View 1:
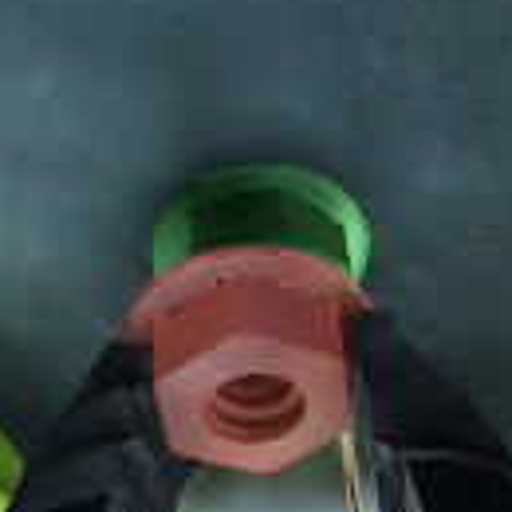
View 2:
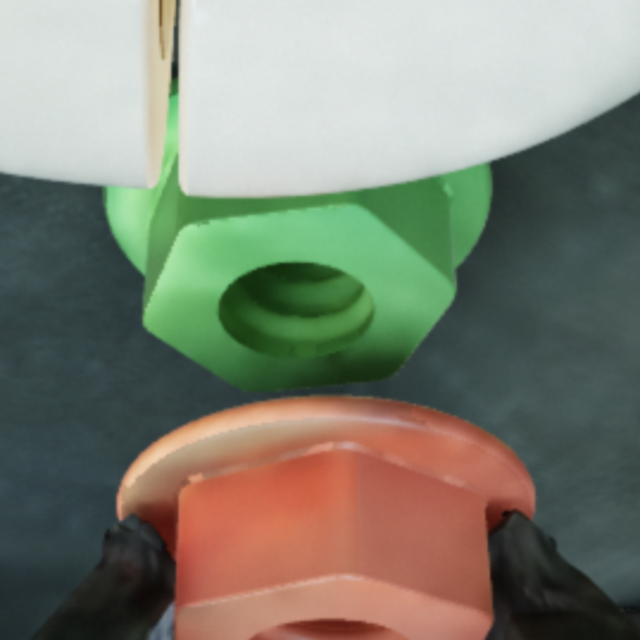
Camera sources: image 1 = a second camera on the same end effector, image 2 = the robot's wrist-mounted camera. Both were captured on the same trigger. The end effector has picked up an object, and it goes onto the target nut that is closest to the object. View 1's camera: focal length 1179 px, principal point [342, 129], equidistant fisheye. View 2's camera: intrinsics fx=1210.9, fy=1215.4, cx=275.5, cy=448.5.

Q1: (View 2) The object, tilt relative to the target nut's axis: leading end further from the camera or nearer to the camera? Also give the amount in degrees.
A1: 1° nearer

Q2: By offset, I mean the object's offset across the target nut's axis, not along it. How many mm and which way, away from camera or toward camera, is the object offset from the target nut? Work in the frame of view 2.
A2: 8 mm away from the camera.

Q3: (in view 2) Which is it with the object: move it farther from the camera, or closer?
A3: Move it closer to the camera, 8 mm.

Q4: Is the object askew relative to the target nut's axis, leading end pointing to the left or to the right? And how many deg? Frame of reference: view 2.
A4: 0°

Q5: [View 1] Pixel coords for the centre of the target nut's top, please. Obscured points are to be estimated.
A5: [267, 303]

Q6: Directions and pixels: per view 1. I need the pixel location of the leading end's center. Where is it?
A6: [247, 336]

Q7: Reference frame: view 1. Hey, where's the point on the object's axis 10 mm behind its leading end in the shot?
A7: [252, 391]

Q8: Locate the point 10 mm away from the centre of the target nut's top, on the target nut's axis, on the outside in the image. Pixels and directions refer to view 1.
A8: [273, 351]

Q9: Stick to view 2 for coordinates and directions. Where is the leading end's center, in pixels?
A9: [324, 502]

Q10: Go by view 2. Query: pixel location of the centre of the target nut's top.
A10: [296, 314]

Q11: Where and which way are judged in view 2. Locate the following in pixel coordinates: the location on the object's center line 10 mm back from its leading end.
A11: [327, 613]

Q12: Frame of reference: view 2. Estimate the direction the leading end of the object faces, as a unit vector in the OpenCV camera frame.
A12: [0.00, -0.86, 0.51]

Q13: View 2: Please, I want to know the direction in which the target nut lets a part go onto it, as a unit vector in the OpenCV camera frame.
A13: [0.01, -0.86, 0.51]

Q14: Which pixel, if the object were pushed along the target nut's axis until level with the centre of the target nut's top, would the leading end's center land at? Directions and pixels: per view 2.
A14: [323, 366]

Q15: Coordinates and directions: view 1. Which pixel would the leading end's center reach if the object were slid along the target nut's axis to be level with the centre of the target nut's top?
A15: [240, 268]
